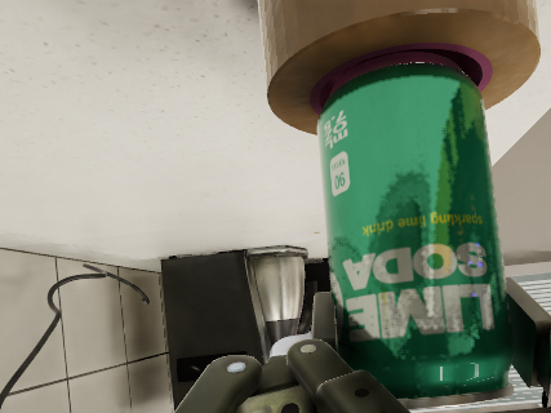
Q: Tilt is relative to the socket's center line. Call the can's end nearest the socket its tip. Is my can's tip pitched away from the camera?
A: Yes.
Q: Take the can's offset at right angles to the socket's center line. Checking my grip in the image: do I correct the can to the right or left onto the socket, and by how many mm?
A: Right, 1.2 mm
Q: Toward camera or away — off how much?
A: 5.6 mm toward the camera.
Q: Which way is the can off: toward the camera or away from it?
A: Toward the camera, 5.6 mm.
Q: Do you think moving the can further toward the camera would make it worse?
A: Yes
